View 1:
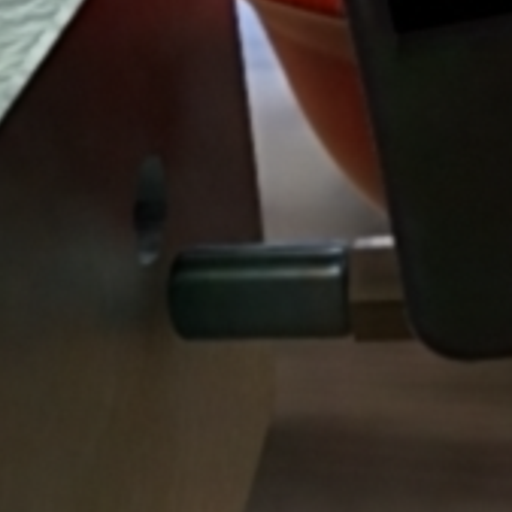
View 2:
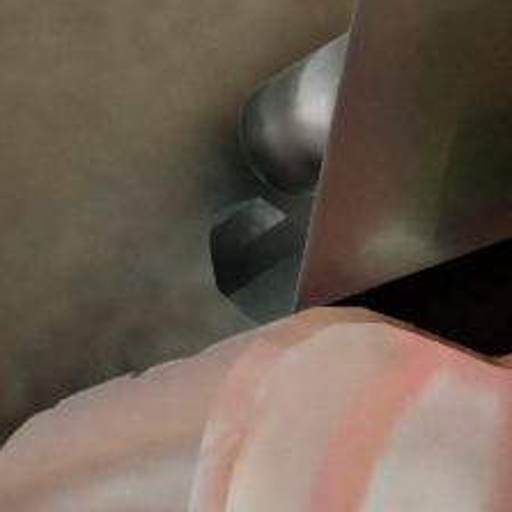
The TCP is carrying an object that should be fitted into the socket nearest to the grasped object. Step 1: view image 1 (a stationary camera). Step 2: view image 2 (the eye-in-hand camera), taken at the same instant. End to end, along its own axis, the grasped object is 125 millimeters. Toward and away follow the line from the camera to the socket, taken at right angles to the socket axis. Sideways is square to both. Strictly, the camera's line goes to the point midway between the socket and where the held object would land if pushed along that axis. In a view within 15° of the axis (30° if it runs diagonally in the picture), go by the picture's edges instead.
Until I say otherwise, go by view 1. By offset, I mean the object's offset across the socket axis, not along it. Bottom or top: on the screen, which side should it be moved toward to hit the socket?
top

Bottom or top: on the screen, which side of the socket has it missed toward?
bottom

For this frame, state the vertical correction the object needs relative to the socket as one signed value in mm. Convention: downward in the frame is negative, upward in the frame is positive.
+6 mm

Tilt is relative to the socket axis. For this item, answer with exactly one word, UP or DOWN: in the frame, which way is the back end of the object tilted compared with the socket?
UP

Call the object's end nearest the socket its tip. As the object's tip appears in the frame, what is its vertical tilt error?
Tip tilted down

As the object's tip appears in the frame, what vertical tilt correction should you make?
Tip tilted up

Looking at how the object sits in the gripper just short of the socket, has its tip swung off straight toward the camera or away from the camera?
Its tip has swung 3° away from the camera.

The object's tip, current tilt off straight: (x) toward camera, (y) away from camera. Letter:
y

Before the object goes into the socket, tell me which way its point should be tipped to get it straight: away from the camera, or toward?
Toward

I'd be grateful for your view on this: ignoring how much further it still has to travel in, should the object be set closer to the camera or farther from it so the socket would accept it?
closer
